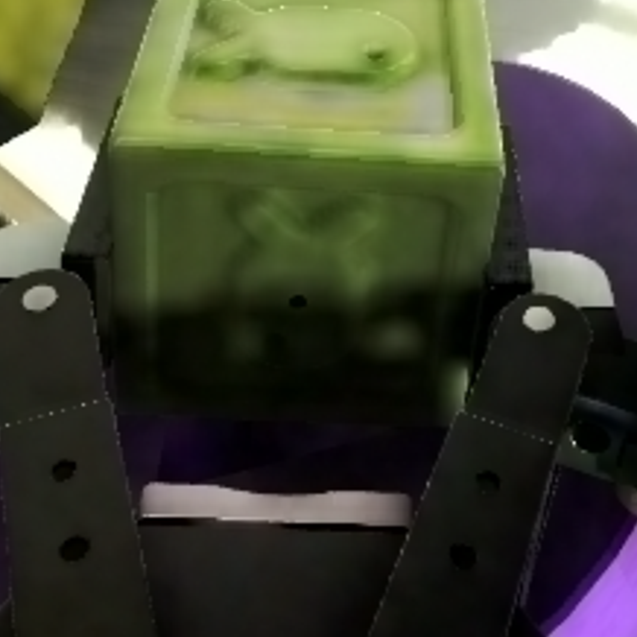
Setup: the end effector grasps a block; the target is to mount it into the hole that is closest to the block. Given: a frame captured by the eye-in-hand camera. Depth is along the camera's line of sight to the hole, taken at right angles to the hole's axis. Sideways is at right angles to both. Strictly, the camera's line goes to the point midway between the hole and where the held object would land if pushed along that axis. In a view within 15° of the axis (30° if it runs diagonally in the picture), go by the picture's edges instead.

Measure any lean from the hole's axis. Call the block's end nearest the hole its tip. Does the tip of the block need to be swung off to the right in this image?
Yes.
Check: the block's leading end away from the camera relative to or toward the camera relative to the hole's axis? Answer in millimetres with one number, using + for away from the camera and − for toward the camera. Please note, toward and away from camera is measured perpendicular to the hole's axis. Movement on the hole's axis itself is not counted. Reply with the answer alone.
-7.9
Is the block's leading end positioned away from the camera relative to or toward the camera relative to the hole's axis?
Toward
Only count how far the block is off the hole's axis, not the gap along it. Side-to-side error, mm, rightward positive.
0.9 mm
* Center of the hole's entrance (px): (312, 319)
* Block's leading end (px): (301, 289)
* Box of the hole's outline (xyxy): [153, 175, 457, 495]
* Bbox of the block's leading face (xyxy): [112, 174, 460, 433]
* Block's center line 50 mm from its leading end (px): (318, 58)
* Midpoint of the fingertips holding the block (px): (313, 144)
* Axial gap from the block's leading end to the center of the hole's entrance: 14.8 mm
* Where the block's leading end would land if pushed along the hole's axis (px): (332, 342)
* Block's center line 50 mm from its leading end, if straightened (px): (178, 78)
